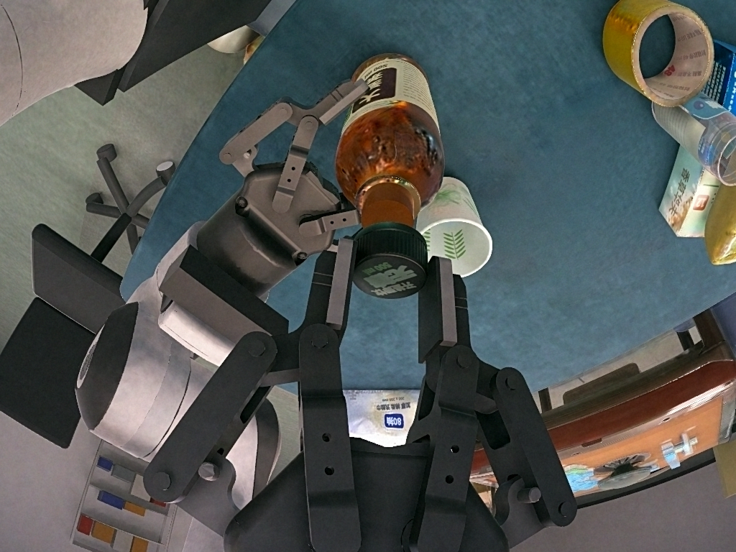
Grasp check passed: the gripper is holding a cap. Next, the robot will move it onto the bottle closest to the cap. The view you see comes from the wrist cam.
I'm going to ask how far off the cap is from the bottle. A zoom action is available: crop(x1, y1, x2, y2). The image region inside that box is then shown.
crop(280, 120, 460, 300)
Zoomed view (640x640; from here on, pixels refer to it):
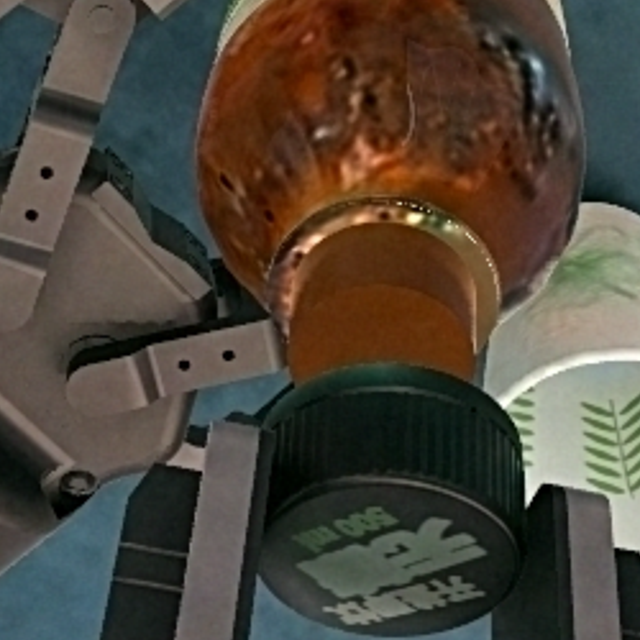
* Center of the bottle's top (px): [381, 362]
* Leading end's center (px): [390, 454]
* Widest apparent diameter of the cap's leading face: 264 px
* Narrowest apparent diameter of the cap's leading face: 173 px
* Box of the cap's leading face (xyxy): [258, 361, 522, 534]
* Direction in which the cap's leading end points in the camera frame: [0.07, -0.80, 0.59]
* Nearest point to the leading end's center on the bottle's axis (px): [371, 488]
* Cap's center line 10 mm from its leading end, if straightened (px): [386, 514]
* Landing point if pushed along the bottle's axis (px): [398, 329]
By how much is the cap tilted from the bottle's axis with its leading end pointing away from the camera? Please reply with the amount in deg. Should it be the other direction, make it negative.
-7.5
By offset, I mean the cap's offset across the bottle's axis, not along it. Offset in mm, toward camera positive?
5.7 mm
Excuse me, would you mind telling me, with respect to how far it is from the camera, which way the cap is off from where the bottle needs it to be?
Too near the camera
